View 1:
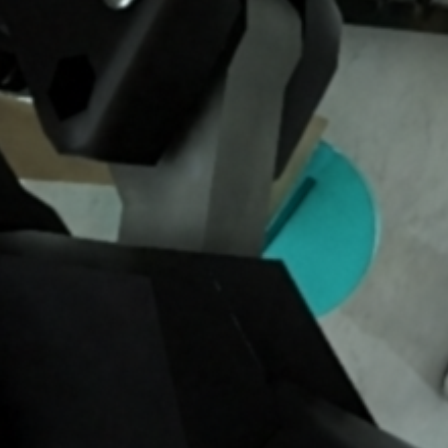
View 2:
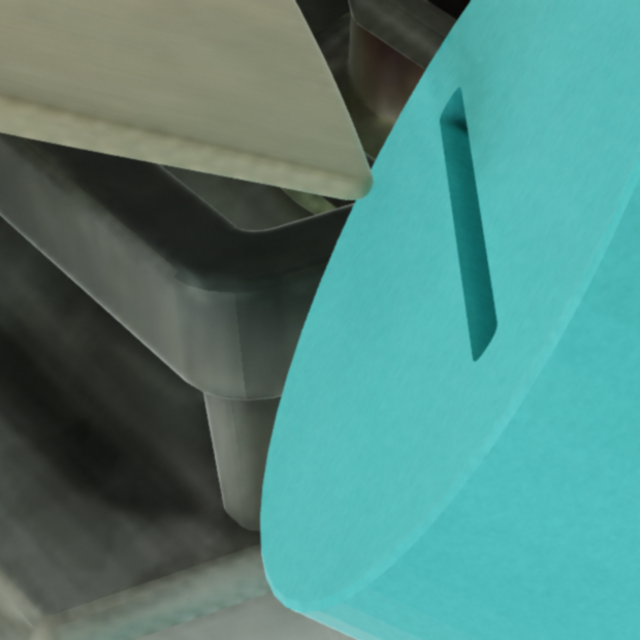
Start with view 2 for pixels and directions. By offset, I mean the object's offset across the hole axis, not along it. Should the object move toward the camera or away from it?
toward
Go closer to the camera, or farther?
Closer.
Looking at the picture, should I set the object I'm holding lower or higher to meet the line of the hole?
lower
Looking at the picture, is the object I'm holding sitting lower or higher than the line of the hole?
higher
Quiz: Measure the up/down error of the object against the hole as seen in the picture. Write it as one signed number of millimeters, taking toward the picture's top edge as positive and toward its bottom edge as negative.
+6.0 mm
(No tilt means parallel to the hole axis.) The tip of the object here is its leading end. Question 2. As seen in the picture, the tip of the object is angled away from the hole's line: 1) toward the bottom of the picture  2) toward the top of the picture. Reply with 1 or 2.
2
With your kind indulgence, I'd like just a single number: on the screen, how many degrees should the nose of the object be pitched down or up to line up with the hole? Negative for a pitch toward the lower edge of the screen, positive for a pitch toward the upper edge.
-14°
